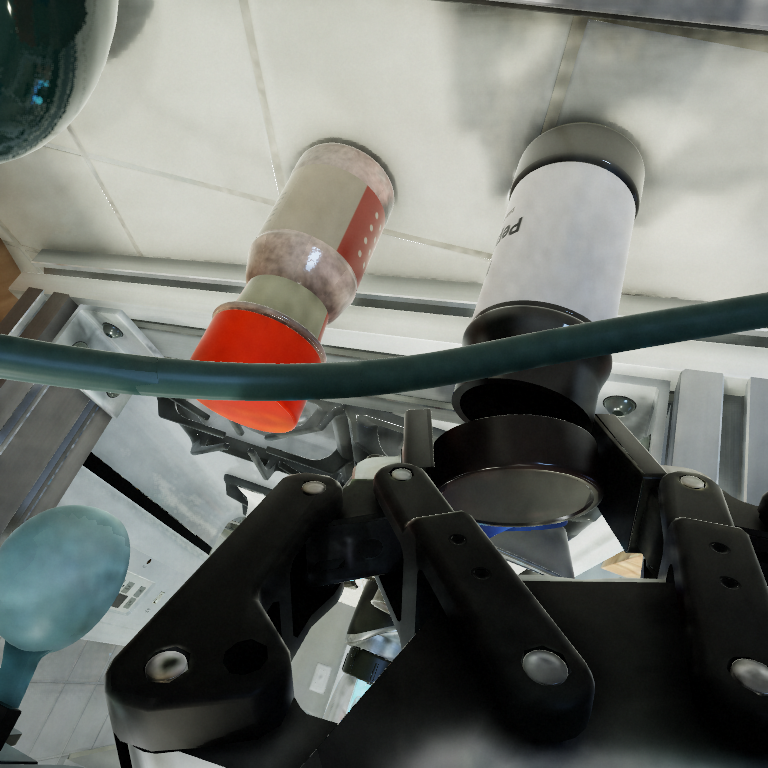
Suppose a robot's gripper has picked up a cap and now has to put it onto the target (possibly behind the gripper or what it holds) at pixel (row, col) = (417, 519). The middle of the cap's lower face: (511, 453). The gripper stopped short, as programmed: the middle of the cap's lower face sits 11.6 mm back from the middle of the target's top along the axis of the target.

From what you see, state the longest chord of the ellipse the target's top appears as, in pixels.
144

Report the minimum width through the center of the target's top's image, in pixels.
64

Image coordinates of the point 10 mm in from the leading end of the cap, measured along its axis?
(514, 487)

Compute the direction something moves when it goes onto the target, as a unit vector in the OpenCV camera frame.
[0.31, -0.84, 0.44]

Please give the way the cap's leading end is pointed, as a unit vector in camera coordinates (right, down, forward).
[0.06, -0.85, 0.53]

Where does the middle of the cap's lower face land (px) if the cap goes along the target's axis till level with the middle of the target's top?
(520, 416)

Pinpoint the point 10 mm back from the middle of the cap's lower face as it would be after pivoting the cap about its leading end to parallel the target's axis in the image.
(503, 486)

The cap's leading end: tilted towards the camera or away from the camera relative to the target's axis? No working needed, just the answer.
away

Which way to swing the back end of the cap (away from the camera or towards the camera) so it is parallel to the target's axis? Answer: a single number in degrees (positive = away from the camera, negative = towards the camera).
3
